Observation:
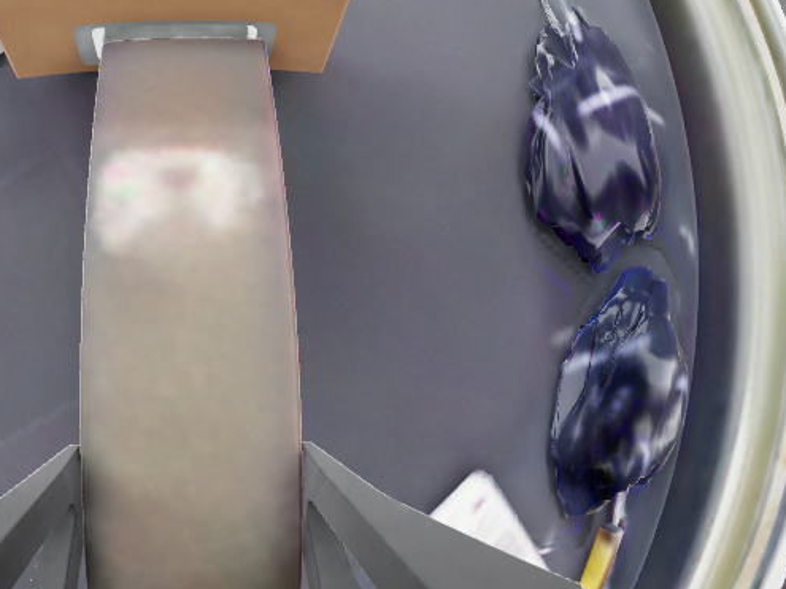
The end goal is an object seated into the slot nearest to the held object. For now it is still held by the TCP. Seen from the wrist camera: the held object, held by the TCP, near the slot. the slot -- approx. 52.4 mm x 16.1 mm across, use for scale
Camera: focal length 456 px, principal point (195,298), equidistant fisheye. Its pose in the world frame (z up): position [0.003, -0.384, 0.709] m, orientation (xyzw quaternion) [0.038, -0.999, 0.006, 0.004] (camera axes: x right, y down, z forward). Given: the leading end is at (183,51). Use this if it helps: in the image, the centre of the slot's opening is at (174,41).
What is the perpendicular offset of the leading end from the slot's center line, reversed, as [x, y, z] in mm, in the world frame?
[3.1, -0.1, 1.9]
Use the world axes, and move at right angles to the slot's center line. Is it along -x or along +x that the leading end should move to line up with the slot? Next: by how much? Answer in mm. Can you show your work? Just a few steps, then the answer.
Move right ≈ -3.1 mm, along [-1.00, -0.07, -0.03]
Move to the far side ≈ -1.9 mm, along [0.02, 0.20, -0.98]
x: -3.1 × -1.0 + -1.9 × 0.02 = 3.1 mm
=> +x, 3.1 mm
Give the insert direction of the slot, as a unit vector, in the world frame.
[0.08, -0.98, -0.20]
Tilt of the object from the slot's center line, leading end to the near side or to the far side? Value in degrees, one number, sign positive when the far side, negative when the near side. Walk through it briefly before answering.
If it were straight, the object would be seen about 47° from end-on
It's seen about 46° from end-on
Its rear end leans 47 - 46 = 1° to the near side, so its leading end points to the far side
=> 1
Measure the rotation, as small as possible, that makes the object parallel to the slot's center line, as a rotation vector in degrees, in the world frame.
[-1, 0, -1]
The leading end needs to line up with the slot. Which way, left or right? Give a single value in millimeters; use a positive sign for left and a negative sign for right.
3.1
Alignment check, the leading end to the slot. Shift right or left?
Left
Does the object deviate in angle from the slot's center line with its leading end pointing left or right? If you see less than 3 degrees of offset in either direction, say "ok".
ok
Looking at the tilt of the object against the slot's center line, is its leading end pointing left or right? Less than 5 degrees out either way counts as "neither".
neither
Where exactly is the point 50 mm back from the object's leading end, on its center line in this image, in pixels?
(185,182)
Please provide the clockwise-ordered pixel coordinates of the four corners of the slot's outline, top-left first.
(90,28), (257,26), (252,58), (98,61)
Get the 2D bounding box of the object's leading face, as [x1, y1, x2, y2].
[102, 36, 264, 68]
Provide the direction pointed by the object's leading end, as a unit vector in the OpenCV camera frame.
[-0.02, -0.97, 0.23]
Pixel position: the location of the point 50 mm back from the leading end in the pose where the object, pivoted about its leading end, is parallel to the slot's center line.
(183,184)
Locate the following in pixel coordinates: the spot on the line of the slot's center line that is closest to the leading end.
(174,47)
